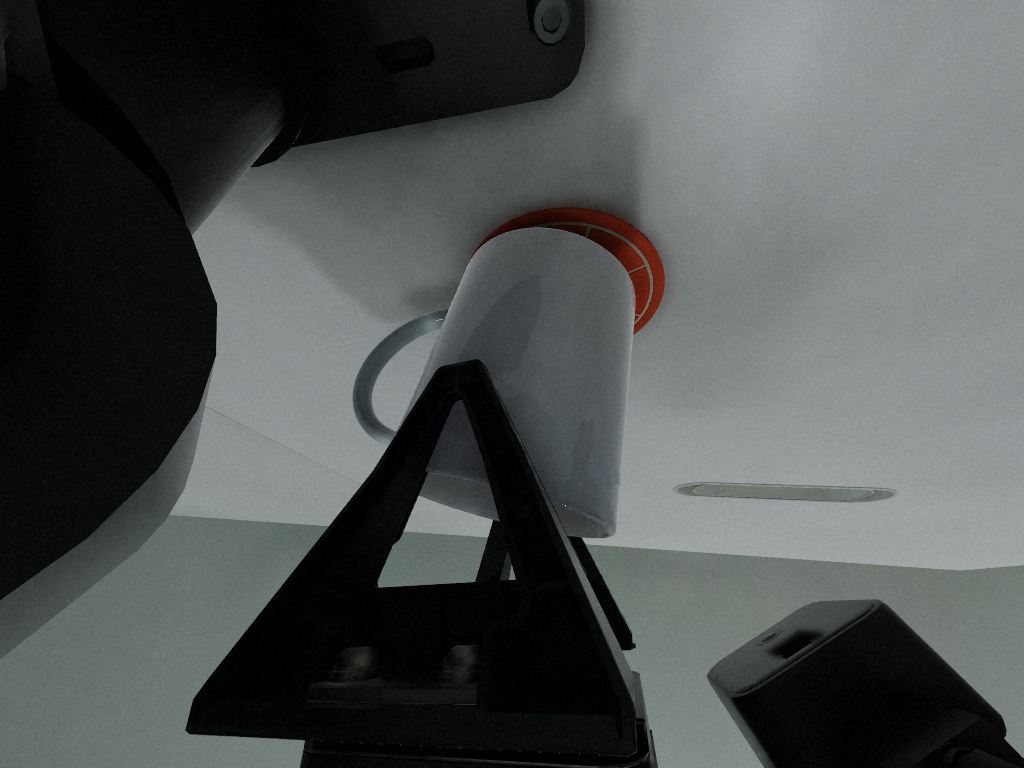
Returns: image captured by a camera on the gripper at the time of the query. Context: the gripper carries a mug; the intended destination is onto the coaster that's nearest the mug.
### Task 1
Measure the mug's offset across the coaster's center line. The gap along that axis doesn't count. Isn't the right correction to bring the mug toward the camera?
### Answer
No
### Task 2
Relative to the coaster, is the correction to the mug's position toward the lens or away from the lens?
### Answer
Away from the lens
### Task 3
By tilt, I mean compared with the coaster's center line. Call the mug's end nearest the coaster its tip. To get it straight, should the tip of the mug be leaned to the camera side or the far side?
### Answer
Lean it 2.4° to the far side.
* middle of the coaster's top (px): (560, 301)
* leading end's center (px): (547, 297)
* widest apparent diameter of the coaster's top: 201 px
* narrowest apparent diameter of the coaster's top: 145 px
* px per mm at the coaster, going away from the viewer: 1.4
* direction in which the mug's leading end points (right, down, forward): [0.24, -0.86, 0.45]
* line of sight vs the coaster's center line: 45.9 degrees
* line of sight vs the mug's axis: 48.5 degrees
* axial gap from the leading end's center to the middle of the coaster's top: 10.0 mm
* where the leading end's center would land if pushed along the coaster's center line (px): (548, 282)
